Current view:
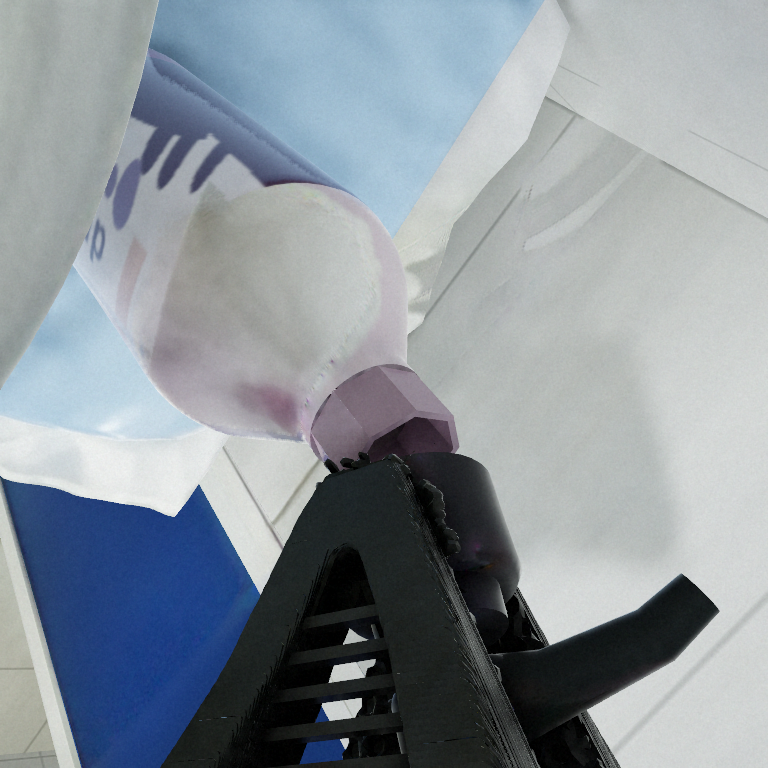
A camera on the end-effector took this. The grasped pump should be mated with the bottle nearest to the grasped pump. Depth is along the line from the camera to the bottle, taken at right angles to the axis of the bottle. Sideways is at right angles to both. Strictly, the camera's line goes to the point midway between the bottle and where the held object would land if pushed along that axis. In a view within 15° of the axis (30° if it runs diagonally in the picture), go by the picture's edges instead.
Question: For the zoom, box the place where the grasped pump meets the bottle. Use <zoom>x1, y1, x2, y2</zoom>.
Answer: <zoom>190, 290, 560, 660</zoom>
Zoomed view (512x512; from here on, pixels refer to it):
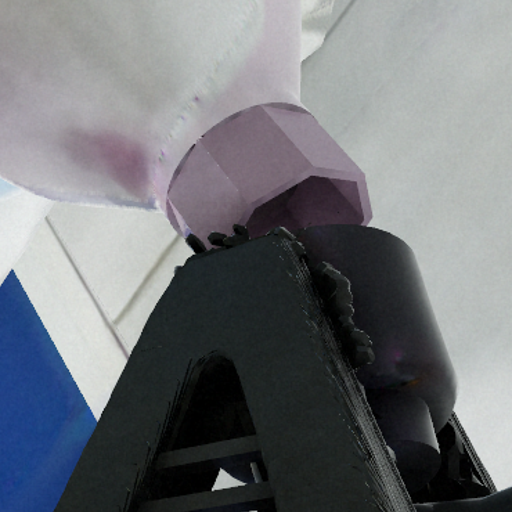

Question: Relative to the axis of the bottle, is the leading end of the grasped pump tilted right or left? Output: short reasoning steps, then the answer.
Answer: Leading end at (299, 298)
10 mm back along its center line: (320, 368)
If it were straight, that would be at (342, 355)
The difference has a component of 26.3 px left
At about 8.39 px/mm, that's 26.3 / 8.39 = 3.1 mm
Its back end leans asin(3.1 / 10) = 18° that way, so its leading end points right
Answer: Right

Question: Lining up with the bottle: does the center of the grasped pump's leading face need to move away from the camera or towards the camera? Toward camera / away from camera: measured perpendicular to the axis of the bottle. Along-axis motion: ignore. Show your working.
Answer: Leading end at (299, 298), bottle at (297, 238)
Gap along the axis ≈ 11.2 mm
Pushed straight on, it lands at (255, 240)
Its miss has a component of 23.9 px towards the camera
Scale that way ≈ 4.35 px/mm
Offset = 23.9 / 4.35 = 5.5 mm
Answer: Away

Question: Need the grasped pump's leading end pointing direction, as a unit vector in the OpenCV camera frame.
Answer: [-0.22, -0.74, 0.63]

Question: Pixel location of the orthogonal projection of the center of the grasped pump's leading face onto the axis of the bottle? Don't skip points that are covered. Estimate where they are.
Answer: (341, 294)

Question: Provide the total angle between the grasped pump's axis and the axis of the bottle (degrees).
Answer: 18
